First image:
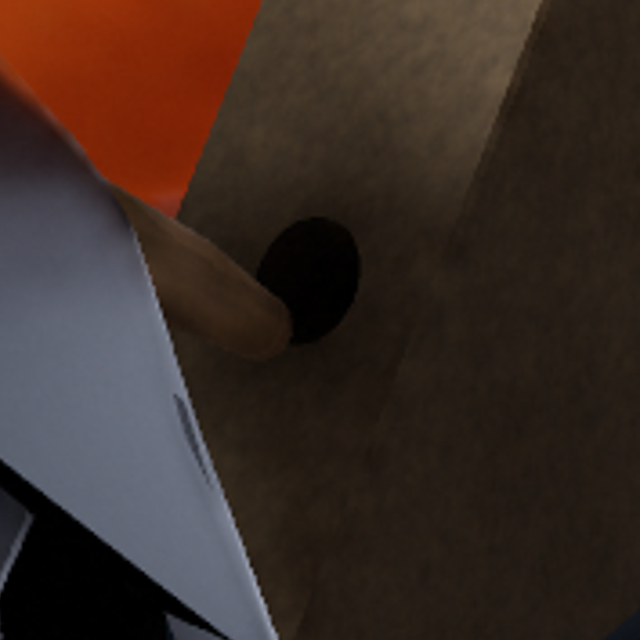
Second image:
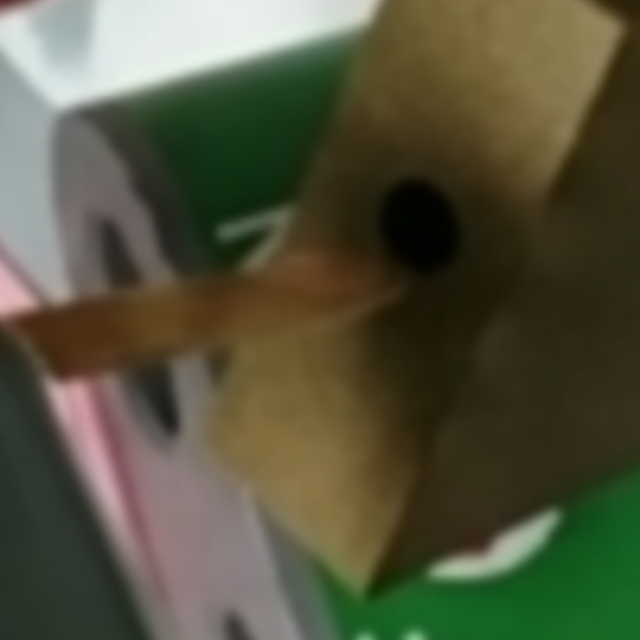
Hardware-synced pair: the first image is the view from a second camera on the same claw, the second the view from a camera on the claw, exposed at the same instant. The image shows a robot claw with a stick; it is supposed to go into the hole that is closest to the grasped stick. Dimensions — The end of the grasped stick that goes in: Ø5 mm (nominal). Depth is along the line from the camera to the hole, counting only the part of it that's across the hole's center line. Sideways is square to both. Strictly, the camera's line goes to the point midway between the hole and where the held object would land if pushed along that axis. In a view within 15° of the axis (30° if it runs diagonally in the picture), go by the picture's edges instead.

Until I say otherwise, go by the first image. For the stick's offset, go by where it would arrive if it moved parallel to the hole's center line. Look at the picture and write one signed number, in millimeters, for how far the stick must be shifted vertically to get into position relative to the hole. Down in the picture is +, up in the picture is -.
-3 mm

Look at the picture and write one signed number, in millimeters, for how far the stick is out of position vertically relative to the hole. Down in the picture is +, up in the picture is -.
+3 mm

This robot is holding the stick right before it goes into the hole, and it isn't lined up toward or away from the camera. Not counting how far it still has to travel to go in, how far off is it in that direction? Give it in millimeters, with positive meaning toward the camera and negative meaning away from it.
+1 mm

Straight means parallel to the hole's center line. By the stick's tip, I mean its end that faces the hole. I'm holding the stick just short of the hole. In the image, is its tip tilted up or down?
Down
